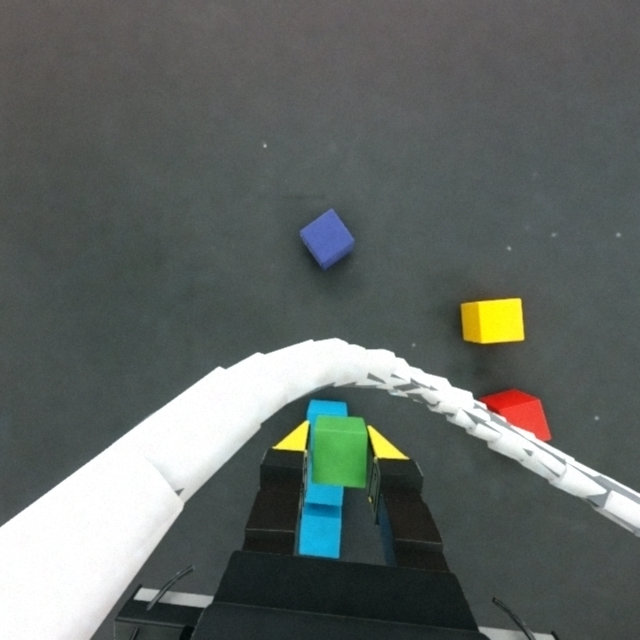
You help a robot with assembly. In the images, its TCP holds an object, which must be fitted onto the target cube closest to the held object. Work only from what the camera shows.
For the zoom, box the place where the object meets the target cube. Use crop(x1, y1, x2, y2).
crop(280, 380, 390, 490)
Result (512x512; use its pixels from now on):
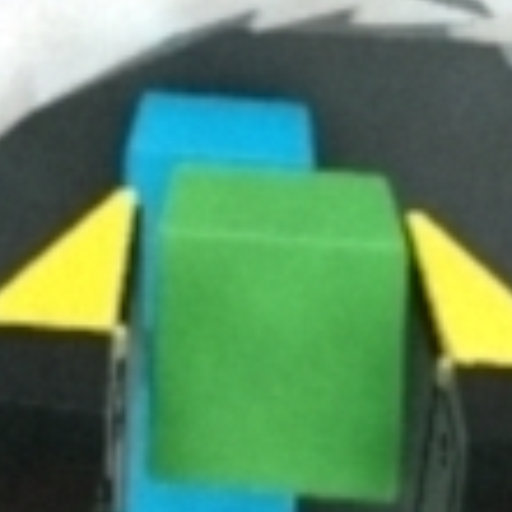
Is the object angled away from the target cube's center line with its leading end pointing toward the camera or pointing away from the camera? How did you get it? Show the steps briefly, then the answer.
If it were straight, the object would be seen about 23° from end-on
It's seen about 19° from end-on
Its tail end leans 23 - 19 = 4° toward the camera, so its leading end points away from the camera
So: Away
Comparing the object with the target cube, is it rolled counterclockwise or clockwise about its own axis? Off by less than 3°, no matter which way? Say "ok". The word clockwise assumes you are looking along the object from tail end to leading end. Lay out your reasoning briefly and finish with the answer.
Across its leading end, its midline runs from (168, 268) to (381, 283)
Matched to the target cube, that would run from (168, 267) to (381, 285)
So it's rolled about 1° counterclockwise
So: ok
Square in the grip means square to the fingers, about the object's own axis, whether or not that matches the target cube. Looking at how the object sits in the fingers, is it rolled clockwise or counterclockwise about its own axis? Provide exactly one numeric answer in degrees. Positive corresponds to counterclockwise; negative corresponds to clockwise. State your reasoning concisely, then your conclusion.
Across its leading end, its midline runs from (168, 268) to (381, 283)
Square in the fingers, that would run from (168, 267) to (381, 284)
So it's rolled about 1° counterclockwise
So: 1
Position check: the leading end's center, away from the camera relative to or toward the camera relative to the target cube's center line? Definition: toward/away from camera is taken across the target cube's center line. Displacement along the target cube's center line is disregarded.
Toward
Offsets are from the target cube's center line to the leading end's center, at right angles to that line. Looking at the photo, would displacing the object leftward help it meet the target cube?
Yes
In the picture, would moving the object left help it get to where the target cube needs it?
Yes
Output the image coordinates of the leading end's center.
(274, 276)
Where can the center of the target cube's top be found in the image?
(214, 244)
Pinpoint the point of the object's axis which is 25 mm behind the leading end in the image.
(276, 348)
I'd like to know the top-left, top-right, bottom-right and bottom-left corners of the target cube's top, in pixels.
(126, 143), (314, 158), (302, 345), (115, 329)
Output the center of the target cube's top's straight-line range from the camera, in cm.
23.1 cm
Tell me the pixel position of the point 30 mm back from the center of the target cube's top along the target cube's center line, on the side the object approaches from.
(206, 330)
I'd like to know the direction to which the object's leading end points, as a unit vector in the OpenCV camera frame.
[0.06, 0.06, 1.00]
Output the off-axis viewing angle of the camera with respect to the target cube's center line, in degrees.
22°
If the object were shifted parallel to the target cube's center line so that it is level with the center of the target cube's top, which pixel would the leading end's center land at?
(273, 205)
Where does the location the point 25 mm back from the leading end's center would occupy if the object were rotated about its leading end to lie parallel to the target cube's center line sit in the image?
(276, 362)
